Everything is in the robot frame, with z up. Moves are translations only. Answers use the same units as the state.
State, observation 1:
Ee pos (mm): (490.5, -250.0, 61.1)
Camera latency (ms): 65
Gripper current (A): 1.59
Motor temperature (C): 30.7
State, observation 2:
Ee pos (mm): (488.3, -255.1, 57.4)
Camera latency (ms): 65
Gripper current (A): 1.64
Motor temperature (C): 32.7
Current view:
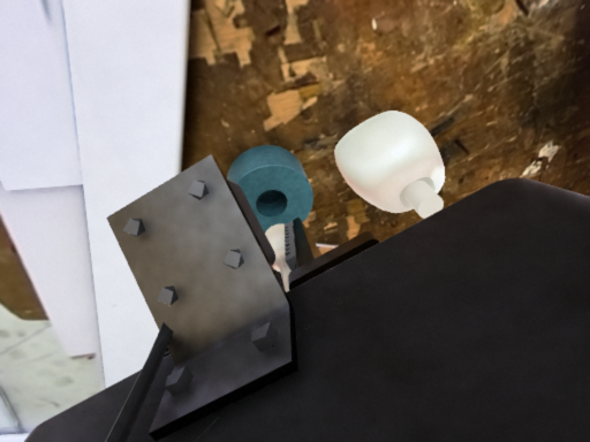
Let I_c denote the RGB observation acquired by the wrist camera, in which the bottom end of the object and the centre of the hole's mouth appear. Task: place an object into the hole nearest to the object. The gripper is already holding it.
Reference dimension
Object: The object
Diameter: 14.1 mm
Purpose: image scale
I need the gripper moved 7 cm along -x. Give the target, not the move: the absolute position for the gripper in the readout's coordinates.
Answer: (418.3, -255.1, 57.4)
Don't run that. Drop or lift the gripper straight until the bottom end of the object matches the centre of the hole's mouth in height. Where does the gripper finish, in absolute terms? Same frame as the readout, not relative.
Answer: (488.3, -255.1, 28.5)
